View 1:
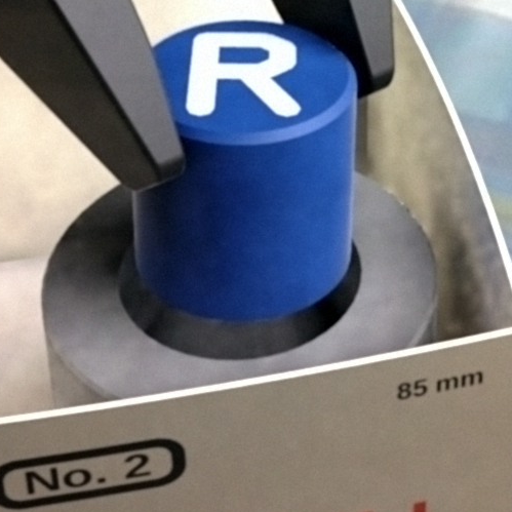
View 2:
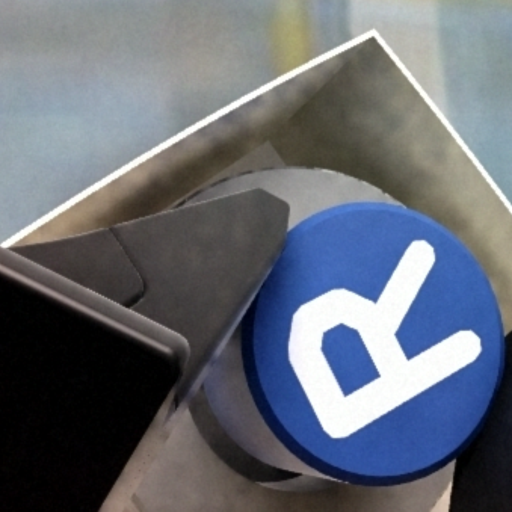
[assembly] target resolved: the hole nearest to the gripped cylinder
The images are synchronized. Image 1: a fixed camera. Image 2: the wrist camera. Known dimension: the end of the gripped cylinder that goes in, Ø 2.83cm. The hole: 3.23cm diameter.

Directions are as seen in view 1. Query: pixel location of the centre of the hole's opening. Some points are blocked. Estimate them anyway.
[240, 271]

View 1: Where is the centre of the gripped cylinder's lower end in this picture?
[243, 255]

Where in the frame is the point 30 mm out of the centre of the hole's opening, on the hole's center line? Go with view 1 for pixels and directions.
[231, 89]

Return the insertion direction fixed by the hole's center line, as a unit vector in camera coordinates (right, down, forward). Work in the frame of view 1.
[0.00, 0.87, 0.50]

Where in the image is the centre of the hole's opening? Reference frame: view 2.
[305, 360]

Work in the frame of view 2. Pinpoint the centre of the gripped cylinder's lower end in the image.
[309, 356]

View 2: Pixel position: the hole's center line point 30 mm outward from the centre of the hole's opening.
[392, 345]

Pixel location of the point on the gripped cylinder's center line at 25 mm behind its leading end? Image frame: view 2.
[367, 341]

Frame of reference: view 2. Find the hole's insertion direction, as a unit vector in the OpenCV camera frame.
[-0.39, 0.25, 0.89]

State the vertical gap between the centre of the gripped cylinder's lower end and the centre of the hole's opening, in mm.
2.7 mm

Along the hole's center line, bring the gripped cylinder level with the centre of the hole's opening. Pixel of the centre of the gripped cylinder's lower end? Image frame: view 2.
[303, 357]

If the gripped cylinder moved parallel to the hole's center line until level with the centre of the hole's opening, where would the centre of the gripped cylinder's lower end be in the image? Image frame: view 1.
[244, 271]

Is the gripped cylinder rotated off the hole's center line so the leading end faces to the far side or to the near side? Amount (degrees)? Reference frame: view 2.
Far side, 3.5°

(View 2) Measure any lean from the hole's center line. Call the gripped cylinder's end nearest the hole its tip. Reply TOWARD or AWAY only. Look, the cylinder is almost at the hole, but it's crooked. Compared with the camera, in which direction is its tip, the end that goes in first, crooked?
AWAY

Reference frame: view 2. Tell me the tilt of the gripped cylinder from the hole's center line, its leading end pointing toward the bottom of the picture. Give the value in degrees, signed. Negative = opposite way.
0.8

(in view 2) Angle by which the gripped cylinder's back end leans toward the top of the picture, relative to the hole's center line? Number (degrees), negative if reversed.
0.8

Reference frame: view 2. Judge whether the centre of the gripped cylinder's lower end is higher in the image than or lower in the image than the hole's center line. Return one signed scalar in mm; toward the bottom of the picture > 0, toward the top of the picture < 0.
-0.5
